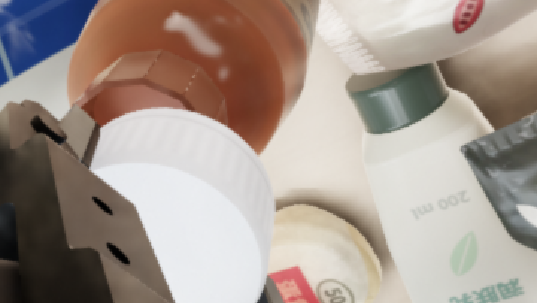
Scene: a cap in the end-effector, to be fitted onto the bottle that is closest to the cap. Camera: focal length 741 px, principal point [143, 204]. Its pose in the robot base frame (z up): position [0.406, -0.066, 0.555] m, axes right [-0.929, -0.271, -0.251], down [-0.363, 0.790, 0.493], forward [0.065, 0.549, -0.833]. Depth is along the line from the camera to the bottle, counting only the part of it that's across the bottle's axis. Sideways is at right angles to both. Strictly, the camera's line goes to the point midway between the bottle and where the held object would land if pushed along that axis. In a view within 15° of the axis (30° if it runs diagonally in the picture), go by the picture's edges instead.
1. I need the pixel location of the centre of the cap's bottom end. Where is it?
[171, 200]
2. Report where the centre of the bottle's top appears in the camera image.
[137, 153]
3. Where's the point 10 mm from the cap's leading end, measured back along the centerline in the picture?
[161, 228]
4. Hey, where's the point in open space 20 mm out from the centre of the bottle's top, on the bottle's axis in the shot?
[110, 200]
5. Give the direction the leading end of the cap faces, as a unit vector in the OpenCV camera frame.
[0.21, -0.49, 0.84]
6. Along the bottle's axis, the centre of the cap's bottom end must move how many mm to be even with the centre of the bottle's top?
15.5 mm
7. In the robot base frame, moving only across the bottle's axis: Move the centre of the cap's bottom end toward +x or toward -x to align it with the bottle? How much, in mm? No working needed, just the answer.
+x, 10.6 mm
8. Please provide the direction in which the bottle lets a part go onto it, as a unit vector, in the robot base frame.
[0.00, 0.00, -1.00]
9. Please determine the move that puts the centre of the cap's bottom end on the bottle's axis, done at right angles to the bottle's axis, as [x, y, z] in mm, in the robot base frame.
[10.6, 1.9, 0.0]
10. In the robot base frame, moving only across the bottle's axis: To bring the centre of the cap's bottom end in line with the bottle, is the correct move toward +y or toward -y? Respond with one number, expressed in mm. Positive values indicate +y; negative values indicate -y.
1.9
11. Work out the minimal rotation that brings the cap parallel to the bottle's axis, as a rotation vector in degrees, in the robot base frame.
[-1, 2, 0]
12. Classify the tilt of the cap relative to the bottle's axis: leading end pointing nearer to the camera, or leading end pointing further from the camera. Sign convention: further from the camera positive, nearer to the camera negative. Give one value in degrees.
1
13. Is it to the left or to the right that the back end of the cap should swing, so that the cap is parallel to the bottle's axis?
Left
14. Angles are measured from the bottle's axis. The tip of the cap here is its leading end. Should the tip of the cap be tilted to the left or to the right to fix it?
The tip should be tilted to the right.
